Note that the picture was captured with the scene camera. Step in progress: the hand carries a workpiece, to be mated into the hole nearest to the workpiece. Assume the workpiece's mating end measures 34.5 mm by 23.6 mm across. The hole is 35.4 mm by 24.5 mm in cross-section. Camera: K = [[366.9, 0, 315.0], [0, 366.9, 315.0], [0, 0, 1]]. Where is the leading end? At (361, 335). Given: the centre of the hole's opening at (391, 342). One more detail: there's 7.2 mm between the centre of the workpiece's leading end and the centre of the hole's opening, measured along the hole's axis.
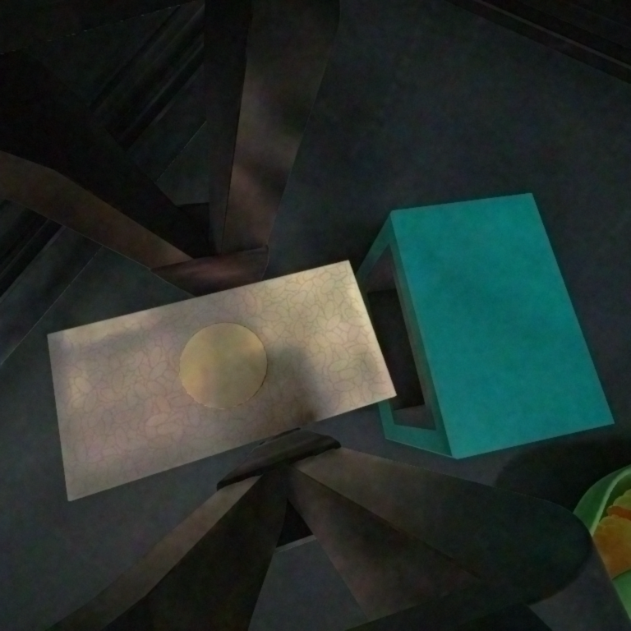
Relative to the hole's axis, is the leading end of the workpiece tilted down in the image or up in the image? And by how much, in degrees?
up, 6°
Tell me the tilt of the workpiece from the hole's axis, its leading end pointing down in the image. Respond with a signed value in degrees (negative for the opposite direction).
-6
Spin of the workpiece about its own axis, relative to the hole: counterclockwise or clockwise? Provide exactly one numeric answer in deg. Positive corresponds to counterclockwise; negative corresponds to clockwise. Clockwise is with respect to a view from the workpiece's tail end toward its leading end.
2
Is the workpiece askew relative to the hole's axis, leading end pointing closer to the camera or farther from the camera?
farther
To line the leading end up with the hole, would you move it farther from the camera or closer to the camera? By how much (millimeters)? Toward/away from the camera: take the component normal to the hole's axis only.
closer, 2.4 mm
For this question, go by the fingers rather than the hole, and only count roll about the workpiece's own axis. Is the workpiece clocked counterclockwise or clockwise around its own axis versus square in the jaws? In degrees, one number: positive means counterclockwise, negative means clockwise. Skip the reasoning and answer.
1
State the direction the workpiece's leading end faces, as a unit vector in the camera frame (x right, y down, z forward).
[0.95, -0.26, 0.17]
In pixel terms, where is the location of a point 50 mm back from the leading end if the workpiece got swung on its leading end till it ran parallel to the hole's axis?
(167, 368)
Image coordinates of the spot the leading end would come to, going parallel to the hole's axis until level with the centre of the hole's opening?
(386, 331)
